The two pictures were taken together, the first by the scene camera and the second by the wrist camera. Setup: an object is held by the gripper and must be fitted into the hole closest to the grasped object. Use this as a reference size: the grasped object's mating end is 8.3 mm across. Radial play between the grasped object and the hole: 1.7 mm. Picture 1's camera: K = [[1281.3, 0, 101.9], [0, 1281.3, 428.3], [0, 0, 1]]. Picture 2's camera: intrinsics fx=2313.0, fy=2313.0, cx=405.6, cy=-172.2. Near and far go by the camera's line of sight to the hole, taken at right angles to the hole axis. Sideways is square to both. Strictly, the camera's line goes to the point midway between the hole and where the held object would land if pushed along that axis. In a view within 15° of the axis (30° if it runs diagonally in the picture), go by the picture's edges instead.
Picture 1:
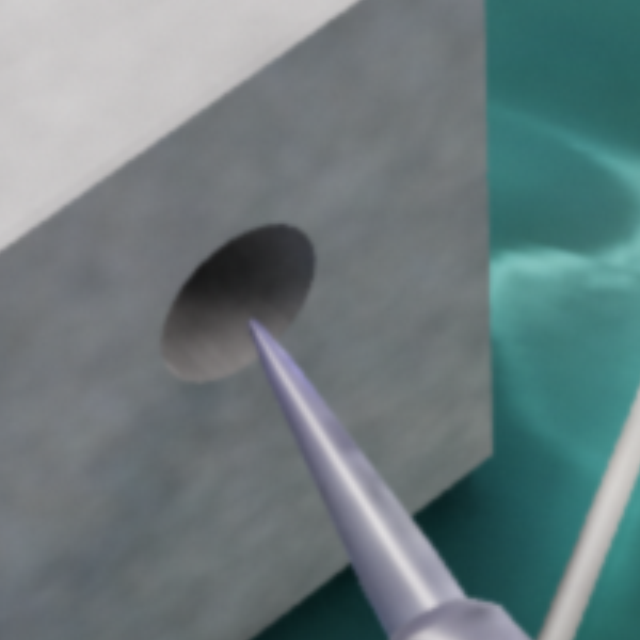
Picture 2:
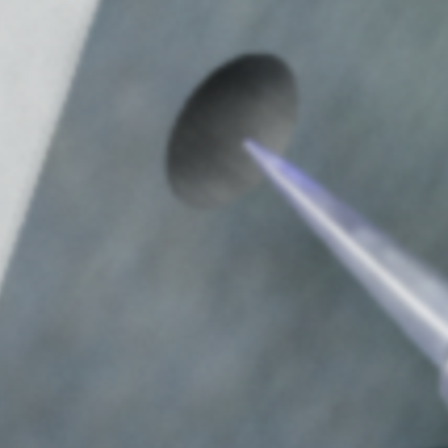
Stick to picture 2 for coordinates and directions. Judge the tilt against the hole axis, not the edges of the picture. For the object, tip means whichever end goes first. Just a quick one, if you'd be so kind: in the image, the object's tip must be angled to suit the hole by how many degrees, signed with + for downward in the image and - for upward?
+7°
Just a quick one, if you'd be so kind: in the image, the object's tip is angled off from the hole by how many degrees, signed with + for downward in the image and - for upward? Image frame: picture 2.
-7°
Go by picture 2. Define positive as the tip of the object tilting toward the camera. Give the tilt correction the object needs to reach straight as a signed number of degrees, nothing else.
-13
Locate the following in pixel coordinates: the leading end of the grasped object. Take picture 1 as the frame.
(251, 321)
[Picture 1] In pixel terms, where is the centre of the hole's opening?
(239, 306)
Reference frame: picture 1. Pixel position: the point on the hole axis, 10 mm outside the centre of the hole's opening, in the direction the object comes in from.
(345, 406)
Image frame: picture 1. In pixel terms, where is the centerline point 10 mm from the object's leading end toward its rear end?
(331, 455)
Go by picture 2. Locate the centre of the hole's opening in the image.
(233, 131)
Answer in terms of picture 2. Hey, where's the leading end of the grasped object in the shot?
(247, 142)
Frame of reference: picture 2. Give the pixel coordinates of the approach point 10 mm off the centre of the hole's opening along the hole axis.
(331, 198)
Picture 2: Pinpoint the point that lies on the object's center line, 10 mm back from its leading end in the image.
(348, 234)
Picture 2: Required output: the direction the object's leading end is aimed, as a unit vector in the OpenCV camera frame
[-0.70, -0.54, 0.47]
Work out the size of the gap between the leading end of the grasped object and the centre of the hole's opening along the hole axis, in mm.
1.3
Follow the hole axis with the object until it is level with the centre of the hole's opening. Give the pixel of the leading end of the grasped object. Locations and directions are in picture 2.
(234, 133)
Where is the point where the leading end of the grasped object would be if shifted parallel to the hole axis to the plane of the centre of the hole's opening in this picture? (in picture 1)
(238, 309)
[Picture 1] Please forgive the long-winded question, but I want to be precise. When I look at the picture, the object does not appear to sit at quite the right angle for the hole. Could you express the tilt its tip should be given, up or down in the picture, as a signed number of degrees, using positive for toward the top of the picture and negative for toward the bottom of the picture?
-14°
